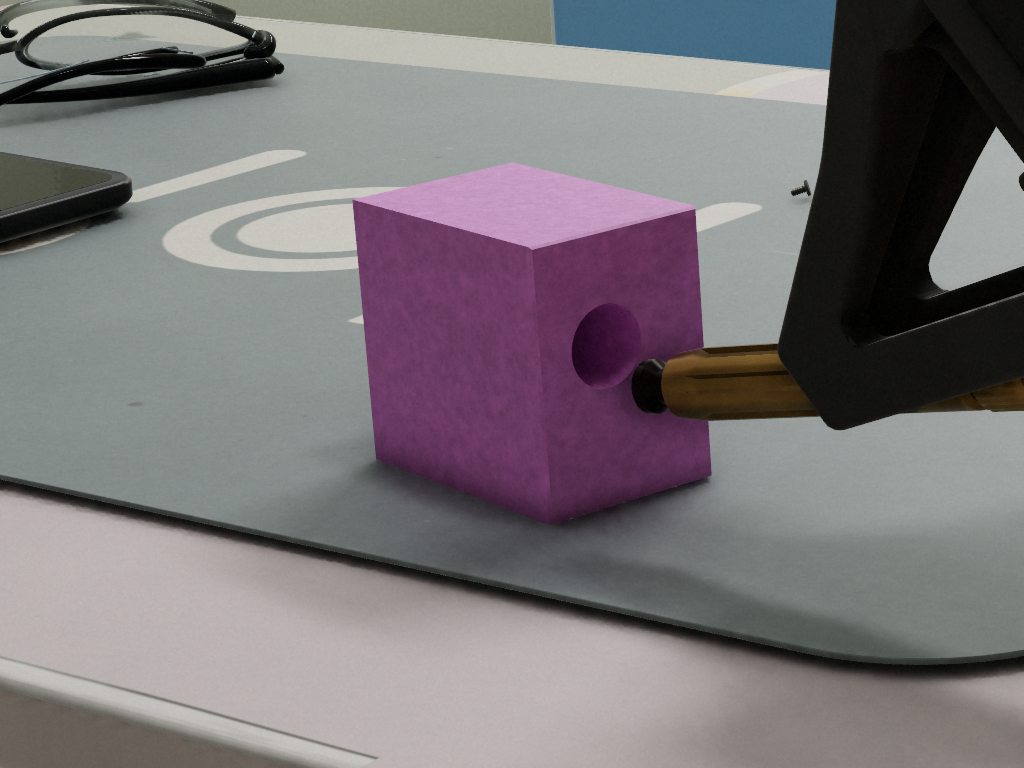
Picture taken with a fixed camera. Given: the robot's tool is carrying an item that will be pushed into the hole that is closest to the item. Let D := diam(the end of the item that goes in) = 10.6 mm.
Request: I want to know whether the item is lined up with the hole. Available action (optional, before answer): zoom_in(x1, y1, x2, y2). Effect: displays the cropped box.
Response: zoom_in(410, 230, 760, 580)
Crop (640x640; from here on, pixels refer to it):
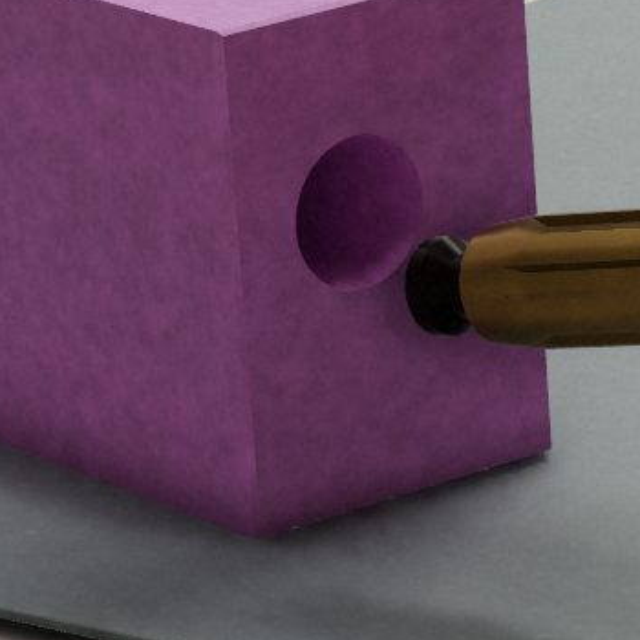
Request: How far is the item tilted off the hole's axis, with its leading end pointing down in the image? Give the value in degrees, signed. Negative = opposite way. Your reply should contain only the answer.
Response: 14
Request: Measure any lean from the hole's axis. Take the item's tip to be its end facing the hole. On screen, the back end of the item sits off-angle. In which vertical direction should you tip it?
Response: Down
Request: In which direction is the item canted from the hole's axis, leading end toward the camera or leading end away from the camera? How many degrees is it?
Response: Toward, 5°
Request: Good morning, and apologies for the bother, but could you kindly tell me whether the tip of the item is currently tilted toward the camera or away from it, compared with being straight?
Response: Toward
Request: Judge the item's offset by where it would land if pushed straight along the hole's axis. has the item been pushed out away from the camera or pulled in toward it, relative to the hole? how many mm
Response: pushed out away from the camera, 2.8 mm
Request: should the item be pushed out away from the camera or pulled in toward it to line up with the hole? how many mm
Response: pulled in toward the camera, 2.8 mm
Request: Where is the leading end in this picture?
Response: (436,286)
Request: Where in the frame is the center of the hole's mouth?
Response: (359,212)
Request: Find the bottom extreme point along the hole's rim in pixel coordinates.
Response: (336,288)
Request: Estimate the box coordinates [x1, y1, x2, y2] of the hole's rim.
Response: [295, 134, 422, 290]
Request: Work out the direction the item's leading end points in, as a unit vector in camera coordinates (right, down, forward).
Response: [-0.69, 0.04, 0.72]
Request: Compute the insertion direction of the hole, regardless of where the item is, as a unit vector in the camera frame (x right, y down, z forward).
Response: [-0.58, -0.19, 0.79]
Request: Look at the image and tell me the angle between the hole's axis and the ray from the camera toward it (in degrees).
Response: 39°
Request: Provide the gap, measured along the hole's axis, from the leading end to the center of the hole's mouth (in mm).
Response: 8.7 mm
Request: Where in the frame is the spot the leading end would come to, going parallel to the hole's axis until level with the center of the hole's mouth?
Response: (370,266)
